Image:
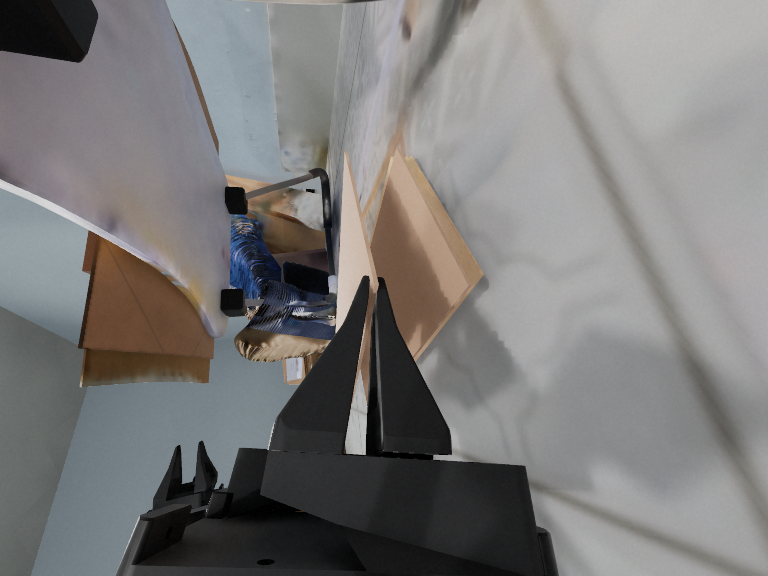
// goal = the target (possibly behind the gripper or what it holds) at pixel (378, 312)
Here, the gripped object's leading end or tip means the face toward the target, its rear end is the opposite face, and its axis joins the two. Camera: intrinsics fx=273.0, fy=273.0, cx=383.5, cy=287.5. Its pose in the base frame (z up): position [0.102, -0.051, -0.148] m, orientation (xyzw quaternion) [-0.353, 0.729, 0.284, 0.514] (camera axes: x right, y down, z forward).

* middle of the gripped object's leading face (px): (346, 322)
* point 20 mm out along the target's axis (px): (359, 313)
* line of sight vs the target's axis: 73.3°
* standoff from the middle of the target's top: 32.9 mm
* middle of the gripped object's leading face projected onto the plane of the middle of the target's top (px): (379, 319)
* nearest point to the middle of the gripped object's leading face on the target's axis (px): (346, 314)

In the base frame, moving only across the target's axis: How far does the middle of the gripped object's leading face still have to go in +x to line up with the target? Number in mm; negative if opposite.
+5.8

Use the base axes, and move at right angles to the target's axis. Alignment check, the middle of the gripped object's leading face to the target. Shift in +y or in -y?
-y

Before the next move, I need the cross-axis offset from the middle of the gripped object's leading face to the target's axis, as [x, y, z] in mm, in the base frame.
[5.8, -3.7, 0.0]

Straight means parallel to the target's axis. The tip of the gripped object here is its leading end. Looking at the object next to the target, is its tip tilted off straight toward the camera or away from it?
Its tip is tilted off toward the camera.

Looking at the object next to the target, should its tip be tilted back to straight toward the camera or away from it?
Its tip should be tilted back away from the camera.

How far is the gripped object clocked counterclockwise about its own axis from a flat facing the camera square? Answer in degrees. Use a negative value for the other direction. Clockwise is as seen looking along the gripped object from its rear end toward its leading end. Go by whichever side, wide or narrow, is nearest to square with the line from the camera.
+32.5

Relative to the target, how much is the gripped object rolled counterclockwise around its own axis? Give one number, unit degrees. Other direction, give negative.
+3.8

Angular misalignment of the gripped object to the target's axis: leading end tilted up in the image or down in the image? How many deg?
down, 1.1°
